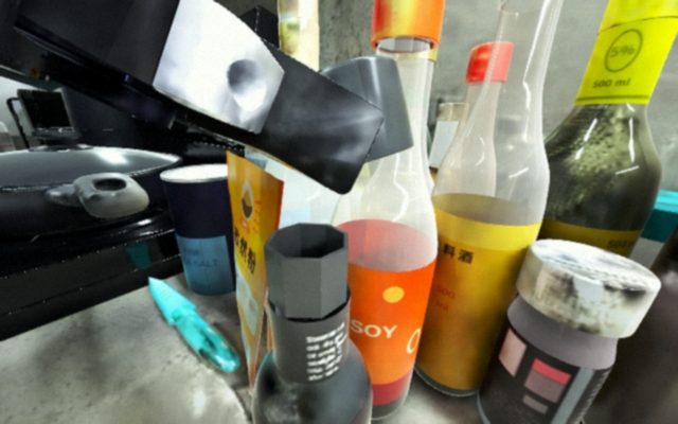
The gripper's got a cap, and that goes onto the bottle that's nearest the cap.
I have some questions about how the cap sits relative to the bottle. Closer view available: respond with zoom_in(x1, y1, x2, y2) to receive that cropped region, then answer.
zoom_in(180, 20, 480, 320)
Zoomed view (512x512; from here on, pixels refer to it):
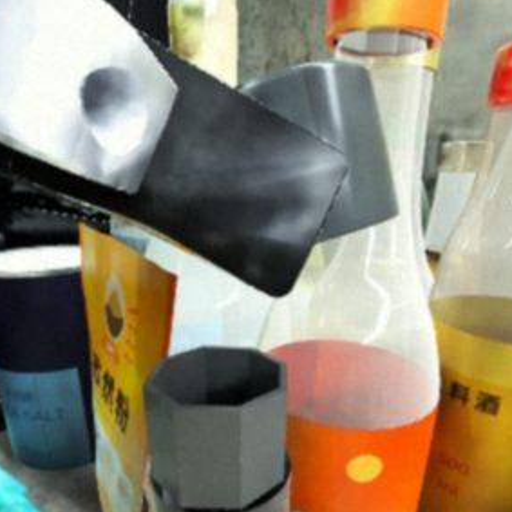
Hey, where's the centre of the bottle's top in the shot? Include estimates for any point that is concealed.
[218, 373]
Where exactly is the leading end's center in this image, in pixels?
[309, 241]
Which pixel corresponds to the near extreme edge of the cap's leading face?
[317, 244]
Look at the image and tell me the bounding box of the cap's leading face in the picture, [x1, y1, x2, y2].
[224, 215, 400, 267]
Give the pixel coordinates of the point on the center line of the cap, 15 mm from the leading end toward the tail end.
[288, 159]
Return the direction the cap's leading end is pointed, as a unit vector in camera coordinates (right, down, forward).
[0.27, 0.94, 0.22]
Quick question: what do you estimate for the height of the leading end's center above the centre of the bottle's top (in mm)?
25 mm
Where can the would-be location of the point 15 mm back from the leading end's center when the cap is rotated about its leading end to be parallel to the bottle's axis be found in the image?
[314, 154]
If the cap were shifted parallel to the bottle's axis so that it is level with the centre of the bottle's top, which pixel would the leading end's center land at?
[303, 361]
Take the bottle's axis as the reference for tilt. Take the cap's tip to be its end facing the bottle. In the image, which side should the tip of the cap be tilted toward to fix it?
Left
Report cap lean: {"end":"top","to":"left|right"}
{"end":"top","to":"left"}
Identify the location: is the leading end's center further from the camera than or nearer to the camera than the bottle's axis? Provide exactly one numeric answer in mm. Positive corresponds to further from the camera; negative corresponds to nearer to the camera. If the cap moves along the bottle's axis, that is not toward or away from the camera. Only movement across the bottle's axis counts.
+6
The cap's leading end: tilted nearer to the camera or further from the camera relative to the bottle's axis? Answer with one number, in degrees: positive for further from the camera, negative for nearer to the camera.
-8
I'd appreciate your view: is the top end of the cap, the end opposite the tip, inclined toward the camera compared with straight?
No
